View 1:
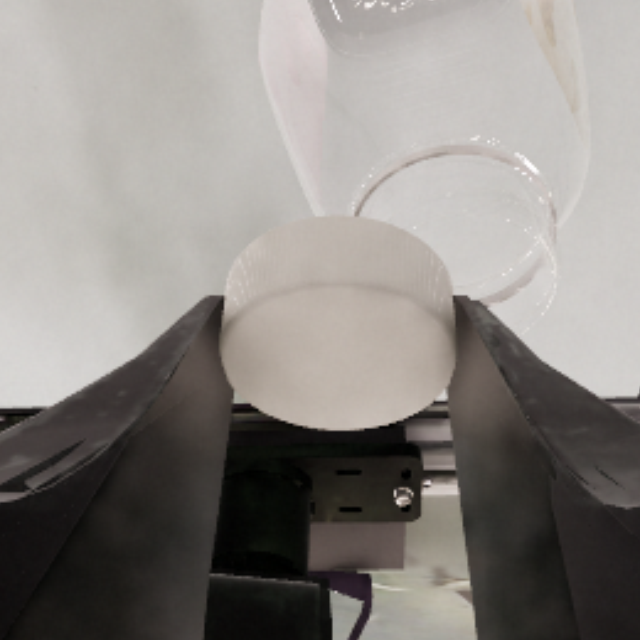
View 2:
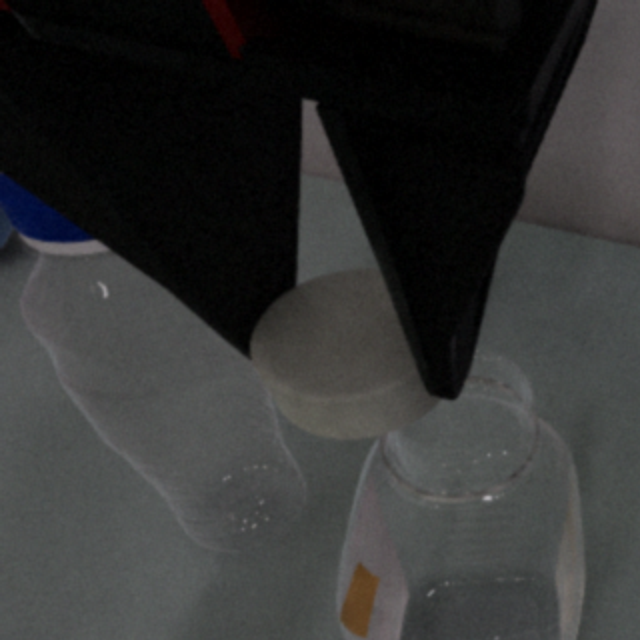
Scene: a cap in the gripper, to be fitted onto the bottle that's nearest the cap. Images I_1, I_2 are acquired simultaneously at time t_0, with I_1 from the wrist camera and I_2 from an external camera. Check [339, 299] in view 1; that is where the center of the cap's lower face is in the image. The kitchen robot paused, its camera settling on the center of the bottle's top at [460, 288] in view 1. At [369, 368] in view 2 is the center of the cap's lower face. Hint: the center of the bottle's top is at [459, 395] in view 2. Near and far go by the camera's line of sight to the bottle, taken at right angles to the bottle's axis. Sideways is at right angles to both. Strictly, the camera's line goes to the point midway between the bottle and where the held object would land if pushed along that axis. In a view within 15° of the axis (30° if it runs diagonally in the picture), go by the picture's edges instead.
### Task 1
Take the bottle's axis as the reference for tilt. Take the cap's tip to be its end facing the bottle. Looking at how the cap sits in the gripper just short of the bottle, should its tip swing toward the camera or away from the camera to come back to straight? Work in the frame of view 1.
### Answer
Its tip should swing 5° away from the camera.

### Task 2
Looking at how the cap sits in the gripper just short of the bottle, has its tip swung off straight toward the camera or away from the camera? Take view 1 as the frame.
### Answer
Its tip has swung 5° toward the camera.

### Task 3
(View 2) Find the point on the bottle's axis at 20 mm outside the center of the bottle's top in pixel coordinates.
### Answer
[454, 339]

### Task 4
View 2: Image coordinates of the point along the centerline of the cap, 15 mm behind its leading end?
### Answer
[354, 328]

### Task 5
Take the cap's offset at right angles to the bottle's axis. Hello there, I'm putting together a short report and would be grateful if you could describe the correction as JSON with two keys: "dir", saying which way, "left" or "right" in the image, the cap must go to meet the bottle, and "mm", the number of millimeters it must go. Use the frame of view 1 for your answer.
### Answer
{"dir": "right", "mm": 23.2}

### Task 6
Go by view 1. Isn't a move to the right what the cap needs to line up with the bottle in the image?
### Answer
Yes

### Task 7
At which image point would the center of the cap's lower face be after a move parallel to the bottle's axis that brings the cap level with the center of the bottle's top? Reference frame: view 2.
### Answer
[371, 375]

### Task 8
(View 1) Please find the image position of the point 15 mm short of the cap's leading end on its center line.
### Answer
[337, 361]

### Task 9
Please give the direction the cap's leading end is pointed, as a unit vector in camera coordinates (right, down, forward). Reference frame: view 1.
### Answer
[0.03, -0.70, 0.71]

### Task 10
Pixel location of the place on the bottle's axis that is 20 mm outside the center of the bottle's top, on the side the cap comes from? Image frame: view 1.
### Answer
[473, 365]

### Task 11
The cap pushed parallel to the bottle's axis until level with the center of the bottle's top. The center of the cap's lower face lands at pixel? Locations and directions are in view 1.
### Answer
[339, 289]

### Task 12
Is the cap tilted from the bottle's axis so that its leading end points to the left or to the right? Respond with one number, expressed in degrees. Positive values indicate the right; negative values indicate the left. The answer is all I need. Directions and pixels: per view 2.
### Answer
4
